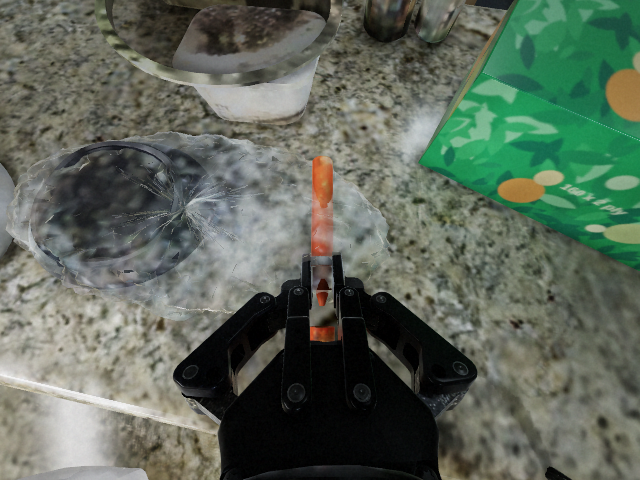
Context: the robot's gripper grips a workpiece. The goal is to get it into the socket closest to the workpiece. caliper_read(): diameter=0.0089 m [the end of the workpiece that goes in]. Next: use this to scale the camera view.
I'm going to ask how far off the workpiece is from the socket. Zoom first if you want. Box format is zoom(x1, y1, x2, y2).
zoom(270, 240, 370, 340)
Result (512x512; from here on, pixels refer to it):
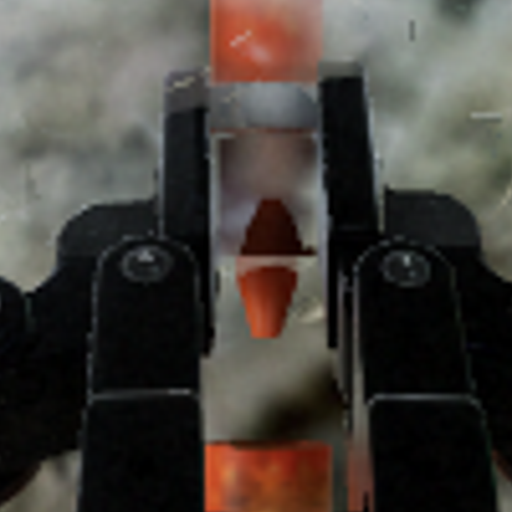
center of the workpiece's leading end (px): (266, 336)
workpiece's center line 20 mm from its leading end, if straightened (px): (268, 196)
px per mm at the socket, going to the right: 6.8
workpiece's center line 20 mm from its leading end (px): (267, 195)
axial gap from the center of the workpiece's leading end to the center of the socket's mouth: 15 mm
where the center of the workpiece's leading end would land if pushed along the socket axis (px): (265, 448)
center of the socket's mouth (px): (267, 444)
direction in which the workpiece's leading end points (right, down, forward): [0.00, 0.98, -0.18]
